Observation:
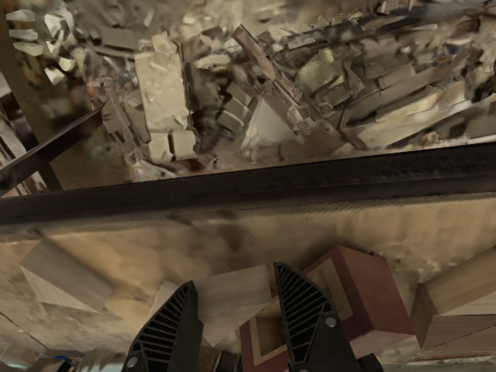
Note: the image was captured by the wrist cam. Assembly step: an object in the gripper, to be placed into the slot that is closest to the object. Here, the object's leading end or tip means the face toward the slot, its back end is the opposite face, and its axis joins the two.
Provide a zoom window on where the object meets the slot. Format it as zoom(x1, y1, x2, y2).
zoom(170, 162, 380, 372)
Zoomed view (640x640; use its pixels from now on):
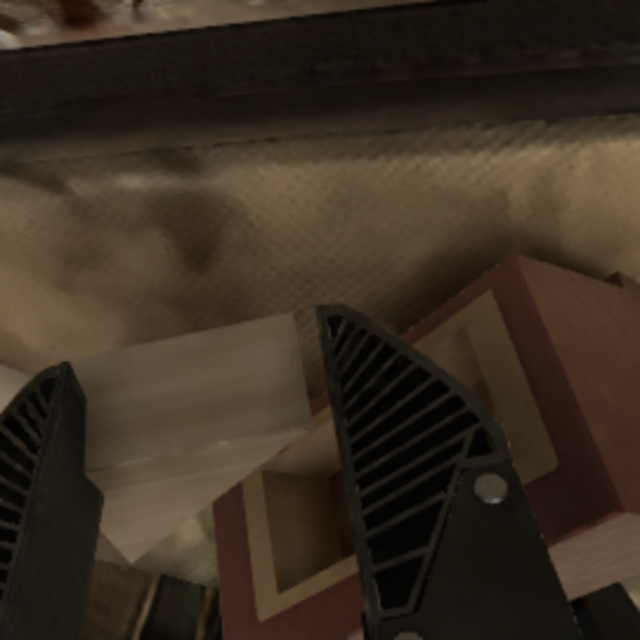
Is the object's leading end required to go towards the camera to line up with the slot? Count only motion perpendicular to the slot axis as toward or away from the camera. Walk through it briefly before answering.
Leading end at (207, 445), slot at (366, 468)
Gap along the axis ≈ 27.1 mm
Pushed straight in, it lands at (307, 458)
Its miss has a component of 59.5 px away from the camera
Scale that way ≈ 2.87 px/mm
Offset = 59.5 / 2.87 = 20.7 mm
=> yes
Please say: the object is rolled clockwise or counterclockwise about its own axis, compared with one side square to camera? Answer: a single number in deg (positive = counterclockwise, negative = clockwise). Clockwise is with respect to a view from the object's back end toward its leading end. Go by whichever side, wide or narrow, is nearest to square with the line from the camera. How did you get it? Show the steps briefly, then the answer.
Across its leading end, its midline runs from (203, 392) to (212, 503)
Square to the camera, that would run from (217, 386) to (197, 506)
So it's rolled about 28° counterclockwise
=> 28
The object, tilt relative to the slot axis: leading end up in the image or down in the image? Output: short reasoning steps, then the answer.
Leading end at (207, 445)
20 mm back along its center line: (125, 430)
If it were straight, that would be at (124, 433)
The difference has a component of 4.0 px up in the image
At about 5.34 px/mm, that's 4.0 / 5.34 = 0.7 mm
Its back end leans asin(0.7 / 20) = 2° that way, so its leading end points down in the image
=> down
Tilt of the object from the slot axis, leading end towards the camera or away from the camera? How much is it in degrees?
0 degrees
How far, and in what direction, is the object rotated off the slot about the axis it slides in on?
2 degrees counterclockwise
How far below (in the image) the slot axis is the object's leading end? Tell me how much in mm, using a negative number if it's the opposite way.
-0.4
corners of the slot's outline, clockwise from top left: (260, 469), (465, 325), (515, 466), (277, 595)
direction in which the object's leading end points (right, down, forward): [0.83, 0.35, 0.43]
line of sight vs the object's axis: 60 degrees
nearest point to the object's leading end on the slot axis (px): (260, 454)
